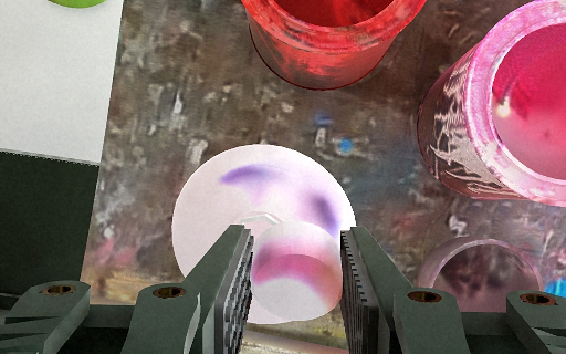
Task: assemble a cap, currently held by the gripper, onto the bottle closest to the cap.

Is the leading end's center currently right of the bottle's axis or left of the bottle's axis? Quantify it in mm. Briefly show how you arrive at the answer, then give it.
Leading end at (296, 257), bottle at (258, 246)
Gap along the axis ≈ 26.7 mm
Pushed straight on, it lands at (296, 248)
Its miss has a component of 38.4 px right
Scale that way ≈ 2.81 px/mm
Offset = 38.4 / 2.81 = 13.7 mm
Answer: 13.7 mm right

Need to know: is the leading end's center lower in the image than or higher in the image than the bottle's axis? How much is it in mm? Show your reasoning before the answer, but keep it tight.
Leading end at (296, 257), bottle at (258, 246)
Gap along the axis ≈ 26.7 mm
Pushed straight on, it lands at (296, 248)
Its miss has a component of 1.6 px down in the image
Scale that way ≈ 2.81 px/mm
Offset = 1.6 / 2.81 = 0.6 mm
Answer: 0.6 mm lower

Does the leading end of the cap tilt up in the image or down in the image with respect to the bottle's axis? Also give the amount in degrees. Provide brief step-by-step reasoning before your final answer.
Leading end at (296, 257)
10 mm back along its center line: (296, 276)
If it were straight, that would be at (296, 262)
The difference has a component of 15.2 px down in the image
At about 3.39 px/mm, that's 15.2 / 3.39 = 4.5 mm
Its rear end leans asin(4.5 / 10) = 27° that way, so its leading end points up in the image
Answer: 27° up
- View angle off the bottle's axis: 7°
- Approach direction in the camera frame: [0.02, 0.01, 1.00]
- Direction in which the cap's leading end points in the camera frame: [0.03, -0.44, 0.90]
